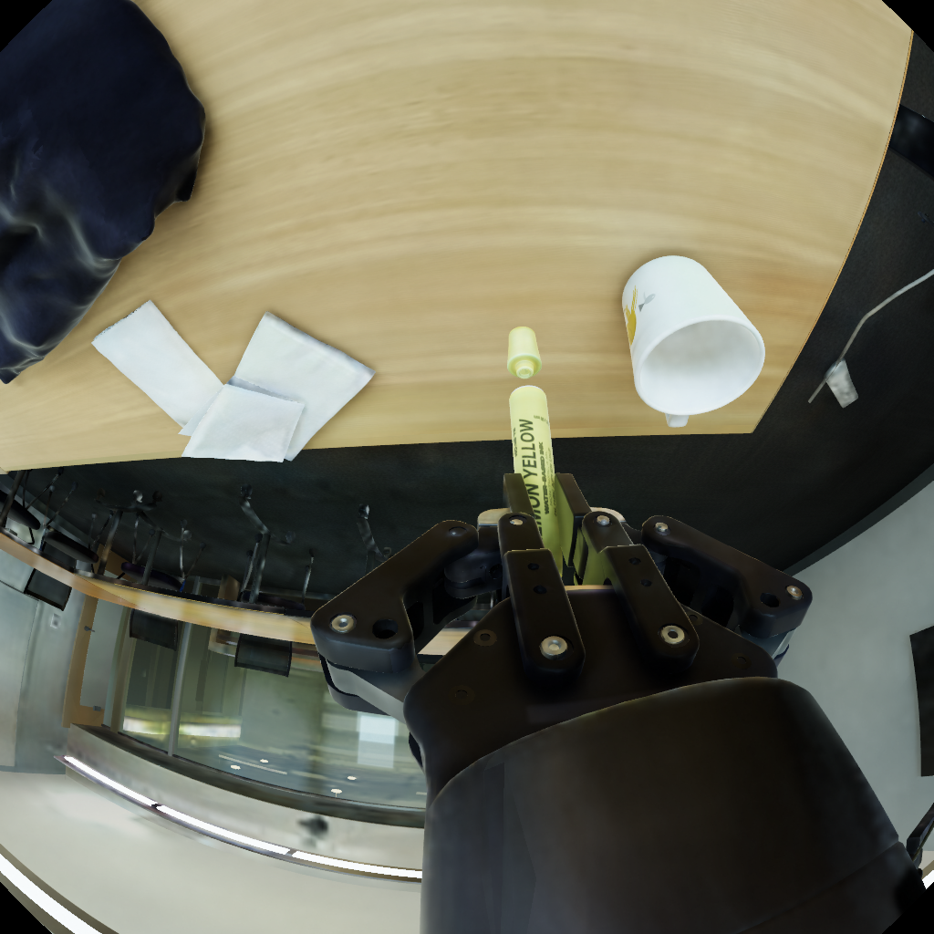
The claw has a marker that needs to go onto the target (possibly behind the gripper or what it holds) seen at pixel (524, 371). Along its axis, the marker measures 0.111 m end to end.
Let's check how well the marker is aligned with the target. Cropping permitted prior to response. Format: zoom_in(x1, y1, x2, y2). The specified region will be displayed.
zoom_in(470, 360, 590, 480)
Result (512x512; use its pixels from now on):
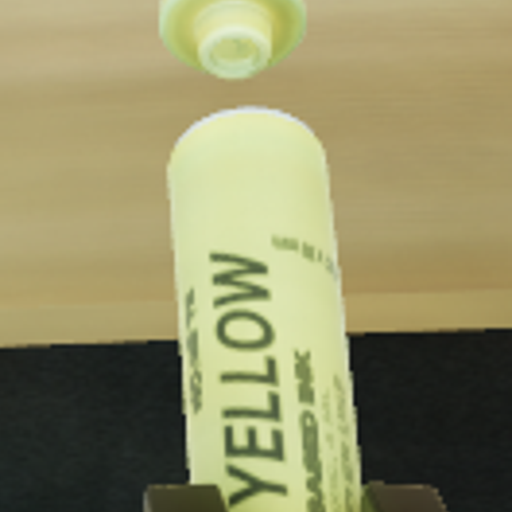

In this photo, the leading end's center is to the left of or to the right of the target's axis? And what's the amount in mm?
0 mm

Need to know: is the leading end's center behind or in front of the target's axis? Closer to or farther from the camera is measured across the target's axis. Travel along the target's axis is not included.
In front

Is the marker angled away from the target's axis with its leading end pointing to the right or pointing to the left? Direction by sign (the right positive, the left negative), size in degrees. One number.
-1

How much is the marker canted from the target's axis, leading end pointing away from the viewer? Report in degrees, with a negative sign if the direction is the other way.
1
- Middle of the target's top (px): (234, 46)
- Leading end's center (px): (245, 158)
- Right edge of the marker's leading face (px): (323, 152)
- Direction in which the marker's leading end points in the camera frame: [0.01, -0.84, 0.55]
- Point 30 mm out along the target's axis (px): (248, 235)
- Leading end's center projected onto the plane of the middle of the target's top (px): (236, 31)
